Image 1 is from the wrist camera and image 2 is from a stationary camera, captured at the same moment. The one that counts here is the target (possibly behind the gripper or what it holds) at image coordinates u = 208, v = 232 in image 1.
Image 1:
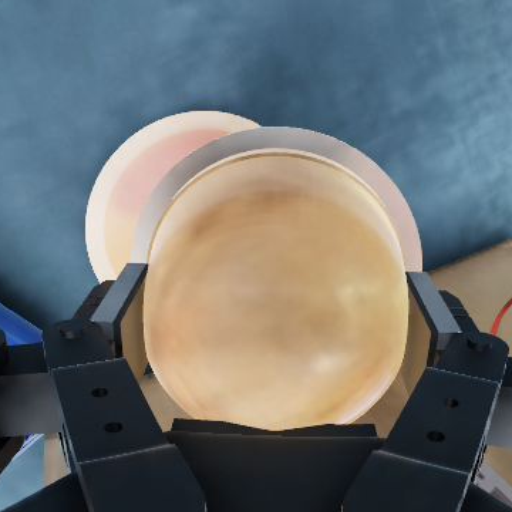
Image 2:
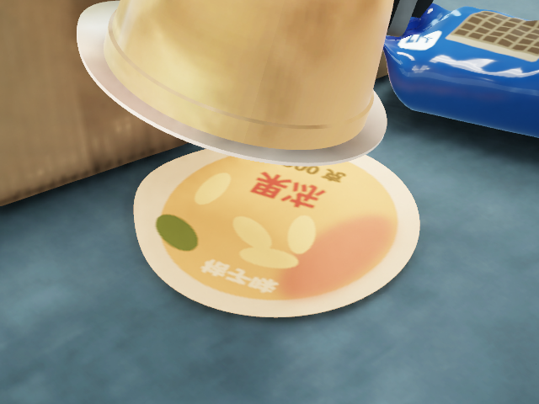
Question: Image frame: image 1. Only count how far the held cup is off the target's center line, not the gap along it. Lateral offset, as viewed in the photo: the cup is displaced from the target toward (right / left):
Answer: Right
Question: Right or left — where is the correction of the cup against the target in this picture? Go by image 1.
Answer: Left
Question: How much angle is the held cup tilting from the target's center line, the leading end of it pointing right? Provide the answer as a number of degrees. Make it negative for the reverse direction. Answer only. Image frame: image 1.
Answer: 19
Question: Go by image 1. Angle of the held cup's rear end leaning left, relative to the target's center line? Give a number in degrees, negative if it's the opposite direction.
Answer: 19
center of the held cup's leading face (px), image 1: [282, 279]
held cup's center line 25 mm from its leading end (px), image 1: [283, 315]
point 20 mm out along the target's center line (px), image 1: [221, 248]
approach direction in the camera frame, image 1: [-0.34, -0.24, 0.91]
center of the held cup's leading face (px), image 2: [229, 74]
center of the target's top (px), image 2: [270, 215]
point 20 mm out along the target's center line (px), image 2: [269, 164]
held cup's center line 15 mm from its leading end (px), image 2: [243, 26]
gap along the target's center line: 54 mm
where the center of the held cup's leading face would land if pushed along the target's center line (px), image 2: [237, 222]
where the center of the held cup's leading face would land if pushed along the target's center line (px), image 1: [236, 230]
